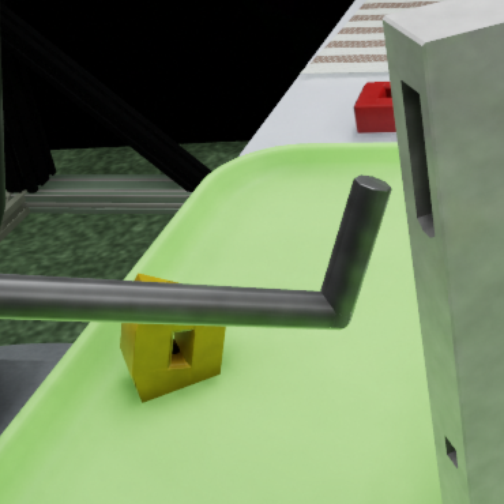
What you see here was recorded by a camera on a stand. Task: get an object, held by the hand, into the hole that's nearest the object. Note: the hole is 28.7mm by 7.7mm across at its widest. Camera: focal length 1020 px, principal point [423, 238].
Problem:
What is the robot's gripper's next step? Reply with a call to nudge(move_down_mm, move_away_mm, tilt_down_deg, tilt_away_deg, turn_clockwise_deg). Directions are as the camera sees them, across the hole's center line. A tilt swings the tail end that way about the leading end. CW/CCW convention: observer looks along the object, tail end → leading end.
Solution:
nudge(-12.7, 1.8, 20, 15, -1)
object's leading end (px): [366, 257]
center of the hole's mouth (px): [418, 163]
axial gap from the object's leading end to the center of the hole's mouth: 14.3 mm
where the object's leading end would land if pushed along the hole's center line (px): [443, 232]
